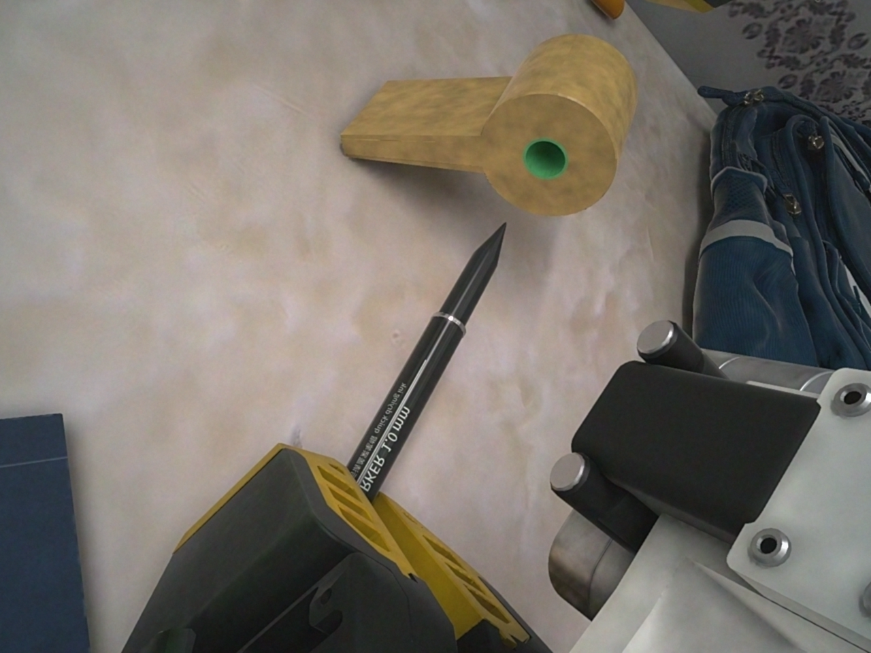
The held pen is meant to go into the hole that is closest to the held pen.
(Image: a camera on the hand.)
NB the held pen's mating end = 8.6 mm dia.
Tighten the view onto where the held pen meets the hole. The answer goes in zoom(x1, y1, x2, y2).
zoom(410, 60, 660, 310)
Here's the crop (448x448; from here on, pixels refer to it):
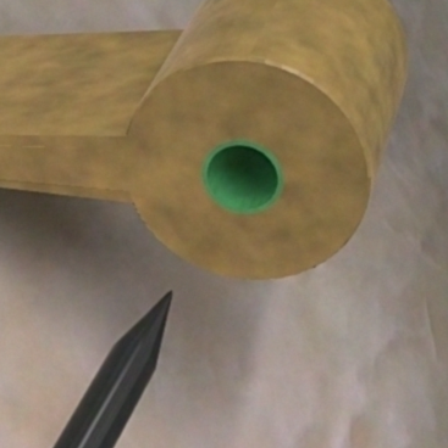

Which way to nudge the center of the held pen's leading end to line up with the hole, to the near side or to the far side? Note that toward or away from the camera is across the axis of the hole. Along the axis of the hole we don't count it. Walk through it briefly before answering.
Leading end at (172, 290), hole at (242, 177)
Gap along the axis ≈ 28.1 mm
Pushed straight in, it lands at (213, 203)
Its miss has a component of 35.5 px to the far side
Scale that way ≈ 4.62 px/mm
Offset = 35.5 / 4.62 = 7.7 mm
=> near side

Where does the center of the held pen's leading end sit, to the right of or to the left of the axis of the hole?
left

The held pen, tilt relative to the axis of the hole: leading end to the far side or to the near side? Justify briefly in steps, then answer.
Leading end at (172, 290)
30 mm back along its center line: (97, 423)
If it were straight, that would be at (119, 401)
The difference has a component of 34.4 px to the far side
At about 4.36 px/mm, that's 34.4 / 4.36 = 7.9 mm
Its rear end leans asin(7.9 / 30) = 15° that way, so its leading end points to the near side
=> near side

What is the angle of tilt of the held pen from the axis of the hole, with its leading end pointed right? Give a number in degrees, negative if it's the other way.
+3

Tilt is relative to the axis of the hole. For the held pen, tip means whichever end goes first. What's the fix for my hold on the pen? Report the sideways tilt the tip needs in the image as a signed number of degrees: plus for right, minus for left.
-3°

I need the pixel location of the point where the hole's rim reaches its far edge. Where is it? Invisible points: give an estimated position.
(228, 205)

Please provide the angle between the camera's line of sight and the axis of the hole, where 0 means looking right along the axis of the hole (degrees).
33

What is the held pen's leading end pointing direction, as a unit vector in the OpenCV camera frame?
[0.45, -0.79, 0.42]

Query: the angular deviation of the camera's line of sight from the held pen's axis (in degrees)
55
